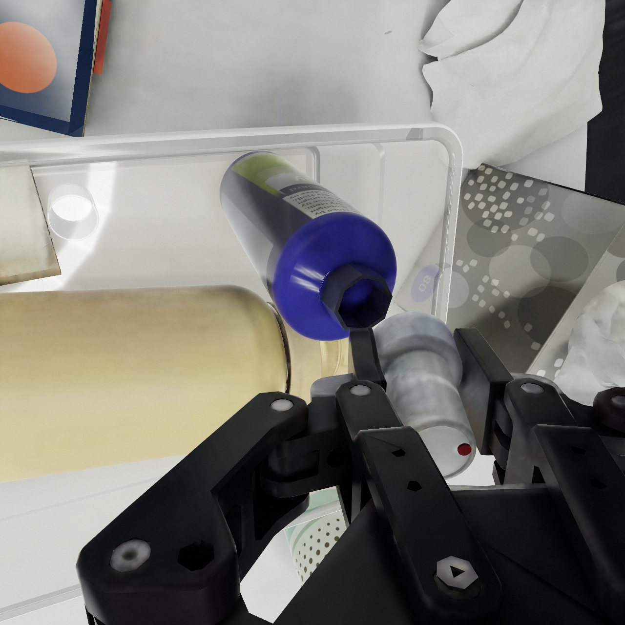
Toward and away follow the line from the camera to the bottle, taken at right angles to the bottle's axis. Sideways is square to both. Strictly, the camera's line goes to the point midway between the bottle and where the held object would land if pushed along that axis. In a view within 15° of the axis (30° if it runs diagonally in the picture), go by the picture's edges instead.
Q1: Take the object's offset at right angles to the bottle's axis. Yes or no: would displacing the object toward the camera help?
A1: Yes
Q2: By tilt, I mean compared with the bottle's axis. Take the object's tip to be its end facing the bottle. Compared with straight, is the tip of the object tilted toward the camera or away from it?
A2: The tip is tilted 15° away from the camera.
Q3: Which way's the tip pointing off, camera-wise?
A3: Away from the camera.
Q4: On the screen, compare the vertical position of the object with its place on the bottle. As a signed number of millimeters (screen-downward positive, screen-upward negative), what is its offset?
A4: +2 mm
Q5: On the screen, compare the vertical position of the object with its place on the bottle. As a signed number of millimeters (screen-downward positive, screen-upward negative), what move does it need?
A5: -2 mm
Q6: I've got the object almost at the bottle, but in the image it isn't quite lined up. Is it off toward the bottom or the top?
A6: bottom
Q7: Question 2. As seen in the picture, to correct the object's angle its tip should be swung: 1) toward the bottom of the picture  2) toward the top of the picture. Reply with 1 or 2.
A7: 1
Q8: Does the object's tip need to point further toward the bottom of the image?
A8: Yes
